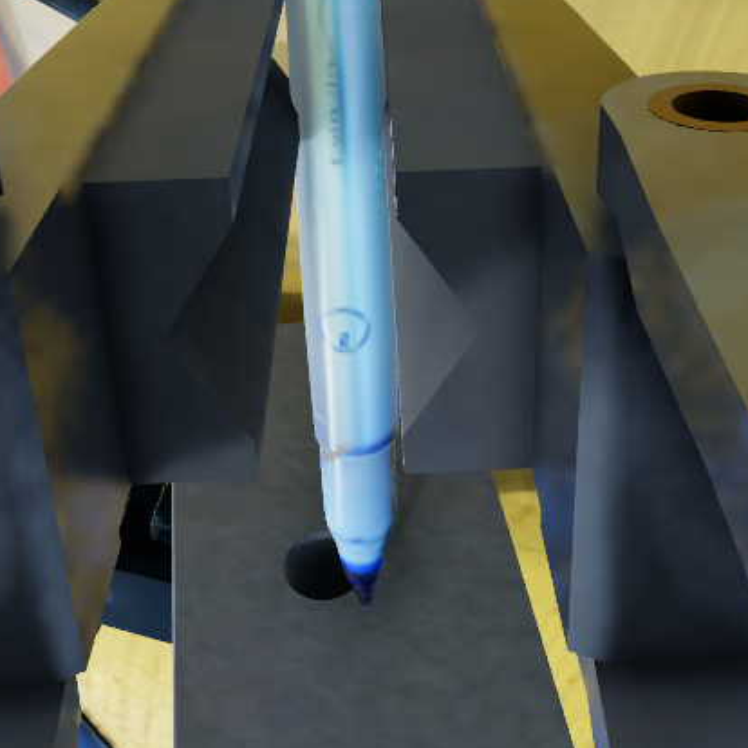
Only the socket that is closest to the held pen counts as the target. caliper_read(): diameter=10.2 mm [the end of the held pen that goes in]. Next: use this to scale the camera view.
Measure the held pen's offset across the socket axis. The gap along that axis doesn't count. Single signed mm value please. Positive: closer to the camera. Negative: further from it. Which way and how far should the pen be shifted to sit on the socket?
-8

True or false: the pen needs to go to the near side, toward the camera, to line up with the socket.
False

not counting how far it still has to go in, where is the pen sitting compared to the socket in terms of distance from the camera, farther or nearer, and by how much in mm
nearer, 8 mm

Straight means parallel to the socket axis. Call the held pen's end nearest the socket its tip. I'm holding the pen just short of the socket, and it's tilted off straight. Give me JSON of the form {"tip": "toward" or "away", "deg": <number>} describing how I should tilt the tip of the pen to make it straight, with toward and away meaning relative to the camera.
{"tip": "away", "deg": 11.1}

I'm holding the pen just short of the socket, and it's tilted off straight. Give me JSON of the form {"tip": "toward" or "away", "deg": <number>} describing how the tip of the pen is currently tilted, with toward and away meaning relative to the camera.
{"tip": "toward", "deg": 11.1}

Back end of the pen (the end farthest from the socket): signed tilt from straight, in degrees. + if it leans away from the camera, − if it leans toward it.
11.1°

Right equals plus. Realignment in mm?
-5 mm
